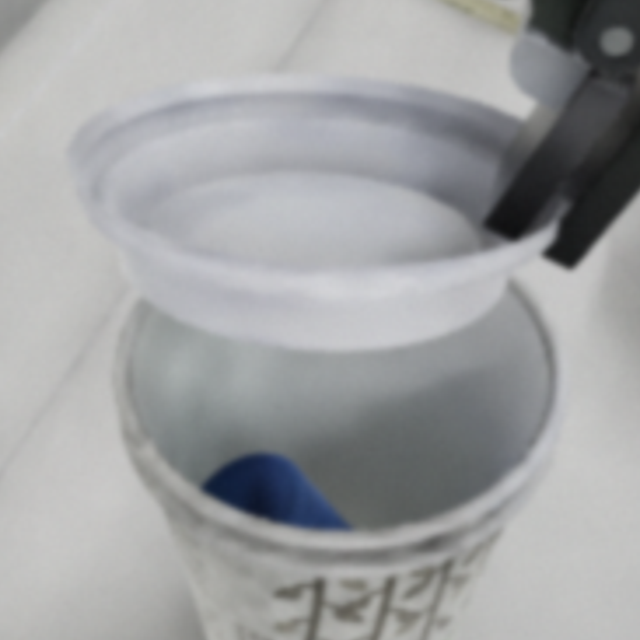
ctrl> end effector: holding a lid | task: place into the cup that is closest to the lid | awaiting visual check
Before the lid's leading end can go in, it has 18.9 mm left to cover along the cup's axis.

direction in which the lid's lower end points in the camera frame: [-0.02, 0.81, 0.58]
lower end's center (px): (311, 256)
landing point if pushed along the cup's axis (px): (310, 325)
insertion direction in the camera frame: [0.07, 0.61, 0.79]

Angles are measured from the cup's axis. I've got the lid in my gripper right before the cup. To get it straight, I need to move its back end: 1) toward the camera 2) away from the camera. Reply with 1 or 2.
1

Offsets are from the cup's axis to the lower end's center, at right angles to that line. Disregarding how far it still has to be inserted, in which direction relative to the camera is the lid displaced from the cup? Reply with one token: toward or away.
away

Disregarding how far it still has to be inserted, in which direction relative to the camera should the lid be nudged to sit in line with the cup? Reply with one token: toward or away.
toward
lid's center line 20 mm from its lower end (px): (319, 155)
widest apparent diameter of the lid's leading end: 389 px
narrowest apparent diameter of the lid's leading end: 170 px
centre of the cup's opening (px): (336, 355)
